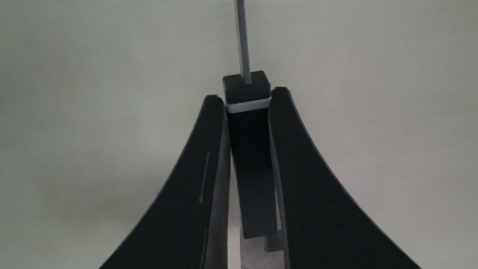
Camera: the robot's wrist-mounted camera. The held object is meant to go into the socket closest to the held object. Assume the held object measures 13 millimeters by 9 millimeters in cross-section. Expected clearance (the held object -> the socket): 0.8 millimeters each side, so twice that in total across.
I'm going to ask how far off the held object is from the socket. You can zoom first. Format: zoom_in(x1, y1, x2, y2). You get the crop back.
zoom_in(160, 89, 340, 269)
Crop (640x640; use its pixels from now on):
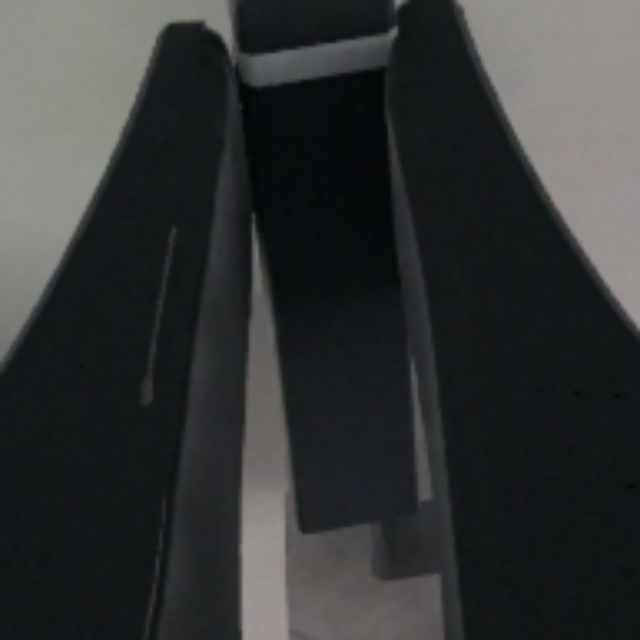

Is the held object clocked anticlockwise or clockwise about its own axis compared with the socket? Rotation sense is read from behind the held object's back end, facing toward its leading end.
anticlockwise

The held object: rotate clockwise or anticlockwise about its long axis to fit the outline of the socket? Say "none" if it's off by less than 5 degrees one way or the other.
clockwise
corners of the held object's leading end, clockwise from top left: [286, 478], [403, 456], [423, 519], [300, 542]
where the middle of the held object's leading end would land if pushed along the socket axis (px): [372, 572]
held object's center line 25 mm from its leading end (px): [337, 323]
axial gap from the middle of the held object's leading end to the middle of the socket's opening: 12.3 mm

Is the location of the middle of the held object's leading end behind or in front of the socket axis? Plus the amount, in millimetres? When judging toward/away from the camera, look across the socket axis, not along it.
3.2 mm in front

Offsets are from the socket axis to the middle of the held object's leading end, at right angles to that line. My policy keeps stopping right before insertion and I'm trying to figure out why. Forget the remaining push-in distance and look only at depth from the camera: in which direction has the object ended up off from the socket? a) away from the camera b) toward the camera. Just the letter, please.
b
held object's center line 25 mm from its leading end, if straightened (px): [308, 324]
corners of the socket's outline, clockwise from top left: [366, 508], [491, 489], [505, 563], [372, 583]

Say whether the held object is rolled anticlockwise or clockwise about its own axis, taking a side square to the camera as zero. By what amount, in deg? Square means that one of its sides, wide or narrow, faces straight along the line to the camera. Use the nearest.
8 degrees anticlockwise

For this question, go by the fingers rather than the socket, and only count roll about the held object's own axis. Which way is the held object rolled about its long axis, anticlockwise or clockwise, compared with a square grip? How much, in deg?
11 degrees anticlockwise

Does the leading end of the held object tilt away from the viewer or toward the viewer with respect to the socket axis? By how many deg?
1 degree away
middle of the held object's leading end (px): [353, 498]
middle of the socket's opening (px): [433, 535]
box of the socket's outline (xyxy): [366, 489, 505, 583]

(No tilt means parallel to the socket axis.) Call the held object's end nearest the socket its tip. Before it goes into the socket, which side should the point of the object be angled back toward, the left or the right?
It should be angled back toward the right.

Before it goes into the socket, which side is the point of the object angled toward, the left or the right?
It's angled toward the left.
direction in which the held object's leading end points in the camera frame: [0.09, 0.81, 0.58]
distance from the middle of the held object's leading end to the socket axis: 8.2 mm
